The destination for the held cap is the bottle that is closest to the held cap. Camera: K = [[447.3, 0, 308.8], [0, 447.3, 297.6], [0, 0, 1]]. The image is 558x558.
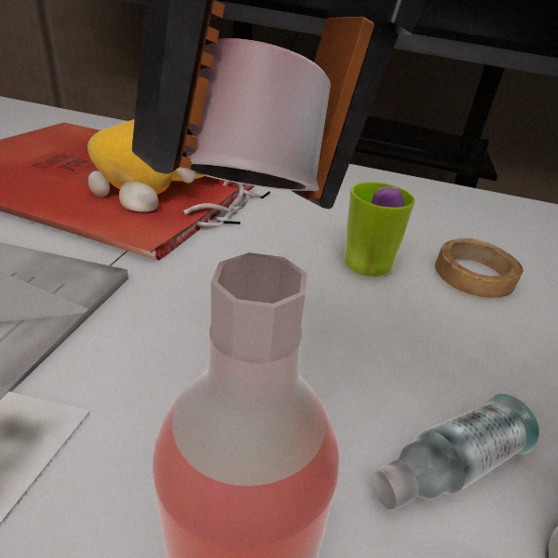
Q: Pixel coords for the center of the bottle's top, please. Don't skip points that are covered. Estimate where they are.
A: [260, 277]

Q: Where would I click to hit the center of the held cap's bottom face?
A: [247, 177]

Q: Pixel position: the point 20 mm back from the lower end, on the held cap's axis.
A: [260, 81]

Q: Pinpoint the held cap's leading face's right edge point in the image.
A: [318, 190]

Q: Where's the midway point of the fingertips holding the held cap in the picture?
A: [239, 179]

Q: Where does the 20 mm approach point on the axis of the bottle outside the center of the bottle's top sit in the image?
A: [266, 202]

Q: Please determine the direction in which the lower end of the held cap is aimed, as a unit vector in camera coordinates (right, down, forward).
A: [-0.16, 0.98, 0.13]

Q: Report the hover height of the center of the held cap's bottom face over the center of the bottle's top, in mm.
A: 25.0 mm

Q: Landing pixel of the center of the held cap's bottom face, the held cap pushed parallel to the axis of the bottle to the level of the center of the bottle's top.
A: [242, 274]

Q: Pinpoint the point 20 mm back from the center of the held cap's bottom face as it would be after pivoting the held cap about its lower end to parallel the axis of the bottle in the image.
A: [251, 76]

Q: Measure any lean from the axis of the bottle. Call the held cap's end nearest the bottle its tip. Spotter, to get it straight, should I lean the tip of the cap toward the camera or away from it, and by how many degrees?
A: Away from the camera, 28°

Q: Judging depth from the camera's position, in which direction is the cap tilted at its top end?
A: Away from the camera's position

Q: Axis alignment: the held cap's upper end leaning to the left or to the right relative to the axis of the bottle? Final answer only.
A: Right

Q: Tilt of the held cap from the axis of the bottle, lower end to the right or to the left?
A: Left

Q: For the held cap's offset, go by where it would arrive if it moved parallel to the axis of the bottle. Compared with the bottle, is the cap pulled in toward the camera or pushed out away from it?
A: Pushed out

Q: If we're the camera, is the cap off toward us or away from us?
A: away from us

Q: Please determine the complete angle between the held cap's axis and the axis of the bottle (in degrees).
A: 28°
